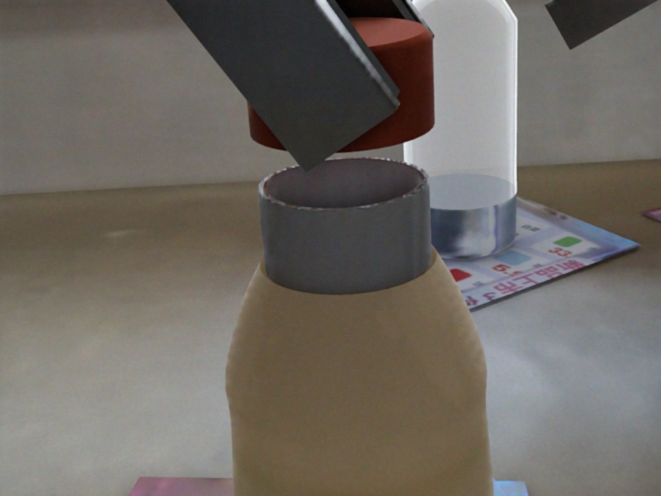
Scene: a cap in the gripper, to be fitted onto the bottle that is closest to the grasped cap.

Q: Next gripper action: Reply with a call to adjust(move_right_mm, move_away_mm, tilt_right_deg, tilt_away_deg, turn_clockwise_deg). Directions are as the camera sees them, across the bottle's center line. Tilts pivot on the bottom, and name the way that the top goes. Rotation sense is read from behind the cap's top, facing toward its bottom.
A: adjust(-0.6, -11.9, 0, 0, 0)
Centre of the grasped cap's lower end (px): (342, 125)
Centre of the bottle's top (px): (342, 182)
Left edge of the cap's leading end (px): (250, 131)
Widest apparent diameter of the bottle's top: 173 px
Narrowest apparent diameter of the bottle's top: 55 px
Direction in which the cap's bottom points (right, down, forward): [0.06, 0.92, 0.38]
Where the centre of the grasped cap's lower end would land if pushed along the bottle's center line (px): (344, 164)
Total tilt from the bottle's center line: 0 deg
